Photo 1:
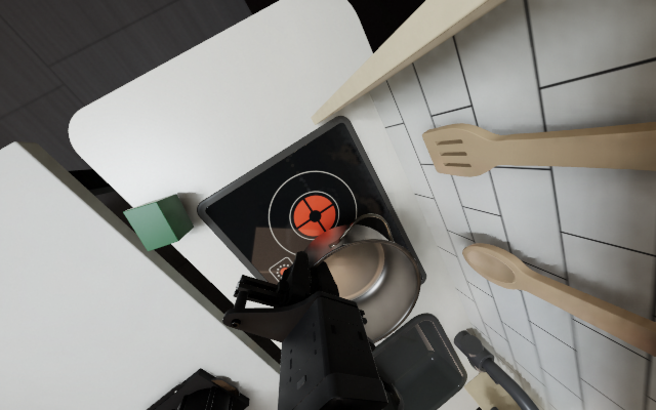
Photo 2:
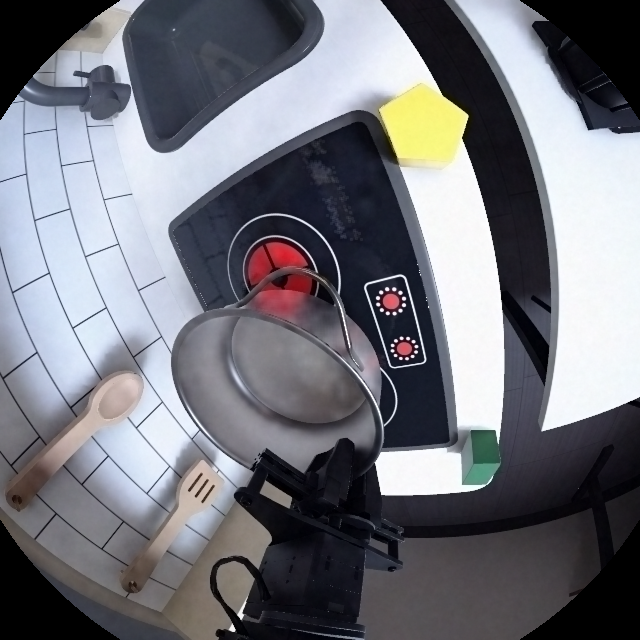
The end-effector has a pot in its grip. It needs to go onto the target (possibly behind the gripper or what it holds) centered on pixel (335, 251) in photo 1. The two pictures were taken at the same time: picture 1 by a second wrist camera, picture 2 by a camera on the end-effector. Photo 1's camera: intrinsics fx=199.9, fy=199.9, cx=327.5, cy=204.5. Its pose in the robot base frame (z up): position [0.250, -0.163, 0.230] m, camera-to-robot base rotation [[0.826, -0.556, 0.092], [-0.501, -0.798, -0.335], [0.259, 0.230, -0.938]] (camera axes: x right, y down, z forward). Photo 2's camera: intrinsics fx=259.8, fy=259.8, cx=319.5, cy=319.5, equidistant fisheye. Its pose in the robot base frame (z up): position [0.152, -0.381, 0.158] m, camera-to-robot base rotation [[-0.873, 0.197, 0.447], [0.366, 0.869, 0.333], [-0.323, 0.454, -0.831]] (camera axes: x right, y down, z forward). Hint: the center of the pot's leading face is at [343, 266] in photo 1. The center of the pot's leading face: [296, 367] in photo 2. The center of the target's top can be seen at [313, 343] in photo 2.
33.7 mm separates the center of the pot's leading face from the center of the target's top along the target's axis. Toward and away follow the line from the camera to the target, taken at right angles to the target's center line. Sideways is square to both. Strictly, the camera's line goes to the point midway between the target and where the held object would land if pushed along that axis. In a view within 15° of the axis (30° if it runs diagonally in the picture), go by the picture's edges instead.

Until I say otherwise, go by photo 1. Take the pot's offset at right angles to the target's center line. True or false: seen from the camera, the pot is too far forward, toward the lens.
False
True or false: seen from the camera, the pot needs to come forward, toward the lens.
True
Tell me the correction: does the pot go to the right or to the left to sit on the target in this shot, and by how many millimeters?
To the right, 1.8 millimeters
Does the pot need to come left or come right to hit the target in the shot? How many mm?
Right, 1.8 mm
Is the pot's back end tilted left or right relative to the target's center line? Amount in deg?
Left, 3.6 degrees
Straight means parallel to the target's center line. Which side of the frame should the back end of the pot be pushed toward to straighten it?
Right
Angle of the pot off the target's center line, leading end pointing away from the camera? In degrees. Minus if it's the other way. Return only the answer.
-3.0
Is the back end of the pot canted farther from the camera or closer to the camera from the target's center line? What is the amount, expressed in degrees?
Farther, 3.0 degrees
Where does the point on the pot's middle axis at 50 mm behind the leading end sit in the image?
[360, 299]
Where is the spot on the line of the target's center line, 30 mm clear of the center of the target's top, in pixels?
[343, 262]
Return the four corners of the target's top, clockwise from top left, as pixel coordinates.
[202, 209], [343, 120], [423, 278], [329, 350]
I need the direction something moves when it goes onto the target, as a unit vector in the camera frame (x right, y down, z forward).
[-0.26, -0.23, 0.94]
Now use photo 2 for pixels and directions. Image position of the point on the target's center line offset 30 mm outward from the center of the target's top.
[298, 366]
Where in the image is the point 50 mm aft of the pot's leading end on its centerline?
[262, 419]
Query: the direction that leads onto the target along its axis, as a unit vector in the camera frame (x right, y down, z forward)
[0.32, -0.45, 0.83]
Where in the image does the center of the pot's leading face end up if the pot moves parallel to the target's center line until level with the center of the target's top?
[314, 340]
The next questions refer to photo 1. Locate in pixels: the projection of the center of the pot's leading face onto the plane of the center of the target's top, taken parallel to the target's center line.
[335, 253]
